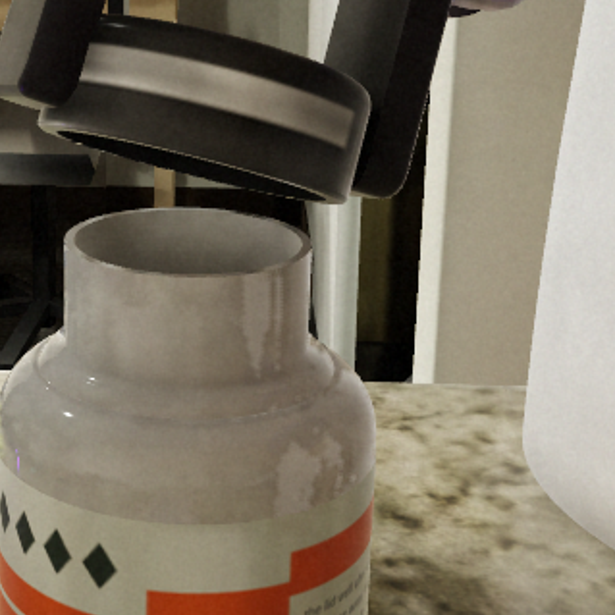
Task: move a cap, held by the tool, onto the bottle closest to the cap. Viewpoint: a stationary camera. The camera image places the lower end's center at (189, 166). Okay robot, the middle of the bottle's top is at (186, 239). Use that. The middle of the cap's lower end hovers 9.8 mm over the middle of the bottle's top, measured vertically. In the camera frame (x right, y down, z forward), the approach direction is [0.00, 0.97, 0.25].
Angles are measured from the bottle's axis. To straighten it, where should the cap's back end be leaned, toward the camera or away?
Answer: It should be leaned toward the camera.
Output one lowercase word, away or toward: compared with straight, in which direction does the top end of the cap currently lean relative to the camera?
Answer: away
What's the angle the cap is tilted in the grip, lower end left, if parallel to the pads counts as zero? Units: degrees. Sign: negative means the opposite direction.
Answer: -1
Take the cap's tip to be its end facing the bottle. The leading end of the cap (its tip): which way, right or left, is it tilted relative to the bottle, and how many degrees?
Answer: Left, 13°
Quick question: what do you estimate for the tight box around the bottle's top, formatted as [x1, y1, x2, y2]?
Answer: [63, 207, 309, 277]
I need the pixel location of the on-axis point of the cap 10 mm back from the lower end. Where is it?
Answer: (209, 90)
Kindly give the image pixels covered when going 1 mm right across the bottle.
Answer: 7.8
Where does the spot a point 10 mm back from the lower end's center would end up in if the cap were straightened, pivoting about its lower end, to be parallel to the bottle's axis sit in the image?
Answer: (191, 88)
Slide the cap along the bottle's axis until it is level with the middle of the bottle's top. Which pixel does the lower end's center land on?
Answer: (188, 240)
